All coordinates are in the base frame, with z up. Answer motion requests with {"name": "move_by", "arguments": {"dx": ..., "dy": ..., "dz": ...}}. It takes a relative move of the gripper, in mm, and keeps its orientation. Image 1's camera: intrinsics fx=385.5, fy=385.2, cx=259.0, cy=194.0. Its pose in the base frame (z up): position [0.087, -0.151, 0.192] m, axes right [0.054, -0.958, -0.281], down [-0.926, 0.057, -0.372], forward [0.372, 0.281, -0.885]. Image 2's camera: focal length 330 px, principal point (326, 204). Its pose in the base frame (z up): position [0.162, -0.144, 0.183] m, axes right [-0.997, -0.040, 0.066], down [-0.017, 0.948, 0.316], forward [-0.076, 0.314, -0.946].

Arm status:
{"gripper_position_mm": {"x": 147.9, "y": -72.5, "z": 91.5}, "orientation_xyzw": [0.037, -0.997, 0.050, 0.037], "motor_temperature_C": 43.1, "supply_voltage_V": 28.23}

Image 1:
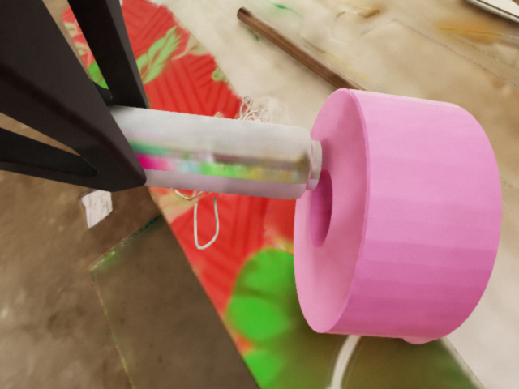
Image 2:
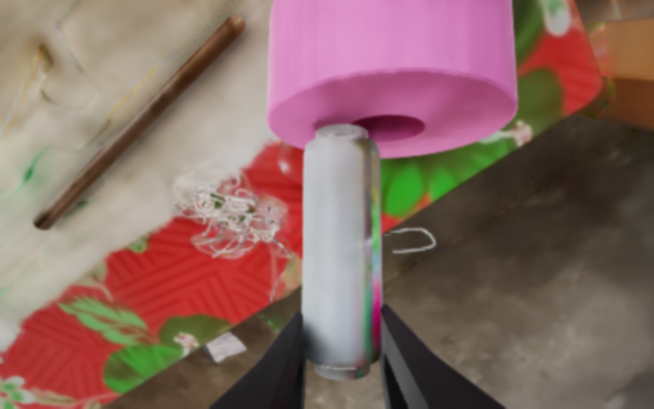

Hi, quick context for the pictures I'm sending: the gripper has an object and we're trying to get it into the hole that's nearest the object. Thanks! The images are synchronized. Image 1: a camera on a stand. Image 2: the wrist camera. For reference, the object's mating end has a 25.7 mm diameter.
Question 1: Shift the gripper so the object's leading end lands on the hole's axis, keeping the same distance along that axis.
{"name": "move_by", "arguments": {"dx": -15.3, "dy": 0.7, "dz": -1.5}}
